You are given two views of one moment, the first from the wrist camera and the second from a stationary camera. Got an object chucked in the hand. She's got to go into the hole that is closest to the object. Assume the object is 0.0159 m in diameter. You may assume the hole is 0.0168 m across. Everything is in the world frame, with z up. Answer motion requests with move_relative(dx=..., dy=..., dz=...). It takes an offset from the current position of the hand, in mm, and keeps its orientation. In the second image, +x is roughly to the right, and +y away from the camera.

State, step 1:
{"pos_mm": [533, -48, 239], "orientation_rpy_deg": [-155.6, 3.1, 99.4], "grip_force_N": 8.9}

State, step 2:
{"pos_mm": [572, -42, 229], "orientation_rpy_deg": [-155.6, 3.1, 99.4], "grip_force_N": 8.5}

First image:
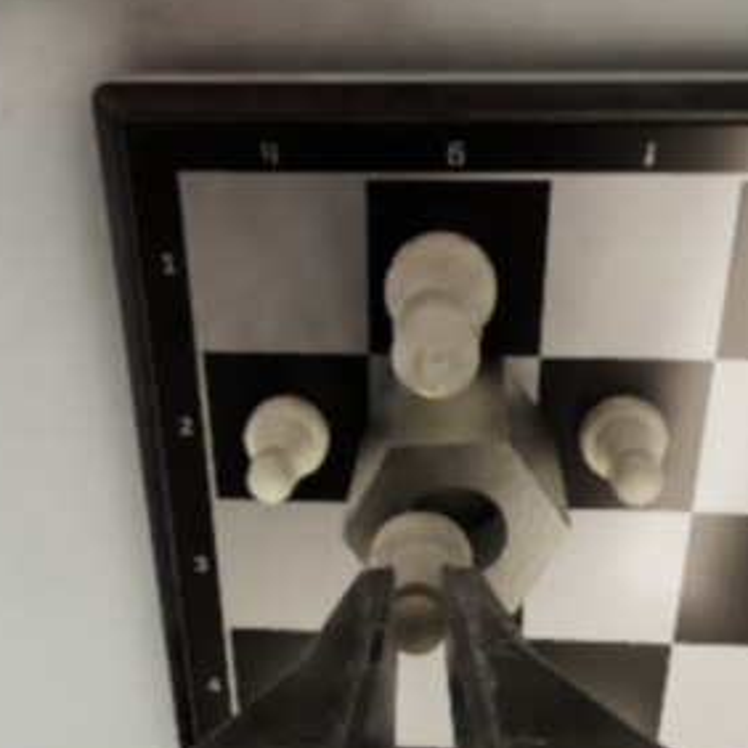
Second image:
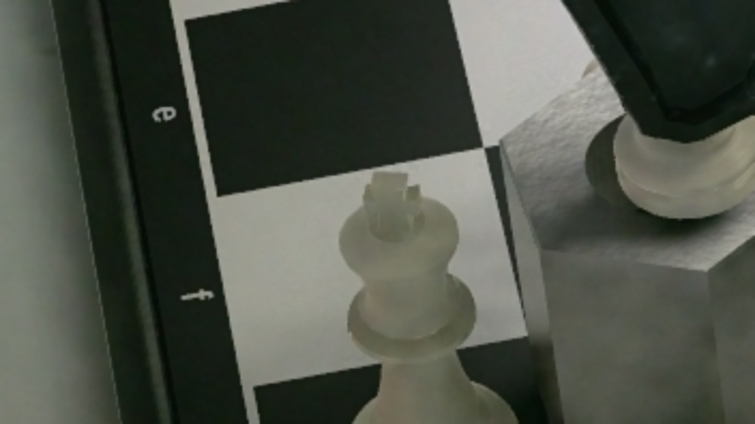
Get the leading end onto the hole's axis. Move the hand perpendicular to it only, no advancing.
move_relative(dx=-3, dy=5, dz=0)
